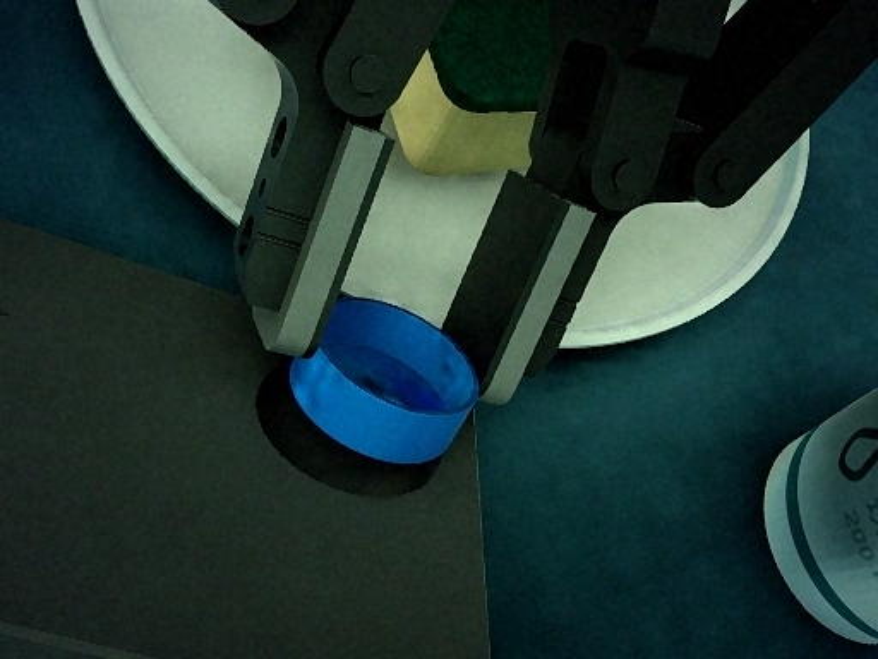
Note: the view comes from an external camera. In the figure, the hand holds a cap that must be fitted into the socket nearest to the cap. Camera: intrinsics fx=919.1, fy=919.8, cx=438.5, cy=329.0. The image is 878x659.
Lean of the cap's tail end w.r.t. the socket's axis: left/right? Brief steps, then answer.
Leading end at (372, 400)
10 mm back along its center line: (396, 356)
If it were straight, that would be at (393, 356)
The difference has a component of 2.3 px right
At about 6.08 px/mm, that's 2.3 / 6.08 = 0.4 mm
Its tail end leans asin(0.4 / 10) = 2° that way, so its leading end points left
Answer: right
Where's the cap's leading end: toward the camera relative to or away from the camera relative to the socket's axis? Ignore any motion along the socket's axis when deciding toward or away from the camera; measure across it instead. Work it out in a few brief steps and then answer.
Leading end at (372, 400), socket at (351, 422)
Gap along the axis ≈ 2.7 mm
Pushed straight in, it lands at (366, 412)
Its miss has a component of 15.7 px away from the camera
Scale that way ≈ 3.68 px/mm
Offset = 15.7 / 3.68 = 4.3 mm
Answer: away
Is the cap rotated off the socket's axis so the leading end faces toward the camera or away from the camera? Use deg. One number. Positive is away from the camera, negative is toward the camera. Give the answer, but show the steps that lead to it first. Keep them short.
If it were straight, the cap would be seen about 53° from end-on
It's seen about 56° from end-on
Its tail end leans 56 - 53 = 3° away from the camera, so its leading end points toward the camera
Answer: -3
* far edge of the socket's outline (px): (376, 371)
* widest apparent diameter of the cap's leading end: 177 px
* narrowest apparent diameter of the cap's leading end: 99 px
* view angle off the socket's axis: 51 degrees
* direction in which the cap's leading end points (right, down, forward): [-0.43, 0.77, 0.47]
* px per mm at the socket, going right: 6.0
